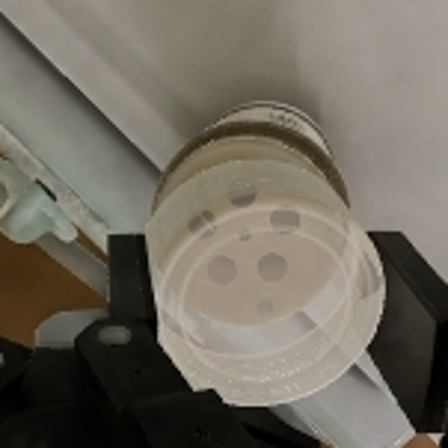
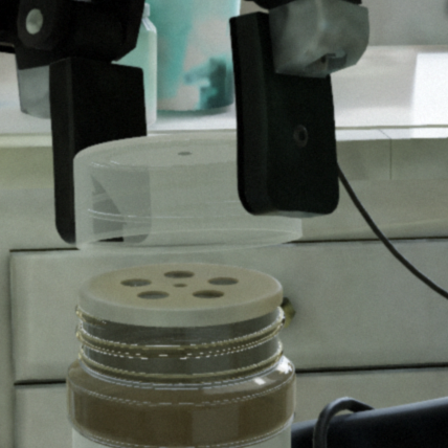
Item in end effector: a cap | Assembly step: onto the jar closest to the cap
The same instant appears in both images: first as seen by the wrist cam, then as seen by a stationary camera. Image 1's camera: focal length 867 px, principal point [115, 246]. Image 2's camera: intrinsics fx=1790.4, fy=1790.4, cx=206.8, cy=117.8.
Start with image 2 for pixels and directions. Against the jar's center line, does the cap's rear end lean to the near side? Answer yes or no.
no
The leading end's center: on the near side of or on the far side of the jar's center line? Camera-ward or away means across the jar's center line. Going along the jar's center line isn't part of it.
far side
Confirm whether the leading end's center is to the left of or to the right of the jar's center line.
right
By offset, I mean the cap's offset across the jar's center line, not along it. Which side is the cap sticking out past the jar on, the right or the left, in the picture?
right
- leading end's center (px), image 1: [247, 264]
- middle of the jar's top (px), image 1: [244, 235]
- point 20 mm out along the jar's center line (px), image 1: [239, 257]
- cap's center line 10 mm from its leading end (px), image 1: [257, 287]
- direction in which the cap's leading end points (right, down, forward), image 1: [-0.04, -0.42, 0.91]
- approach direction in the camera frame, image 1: [0.19, -0.22, 0.96]
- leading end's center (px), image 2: [189, 242]
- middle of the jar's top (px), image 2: [180, 284]
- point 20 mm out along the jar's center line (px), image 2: [178, 181]
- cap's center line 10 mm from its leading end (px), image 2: [186, 191]
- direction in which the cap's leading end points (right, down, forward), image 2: [0.05, 0.98, -0.17]
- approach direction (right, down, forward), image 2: [0.01, 0.99, 0.14]
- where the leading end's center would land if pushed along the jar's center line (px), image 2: [189, 279]
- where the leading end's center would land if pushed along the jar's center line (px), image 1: [249, 255]
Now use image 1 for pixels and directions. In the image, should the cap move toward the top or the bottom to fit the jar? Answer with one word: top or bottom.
top
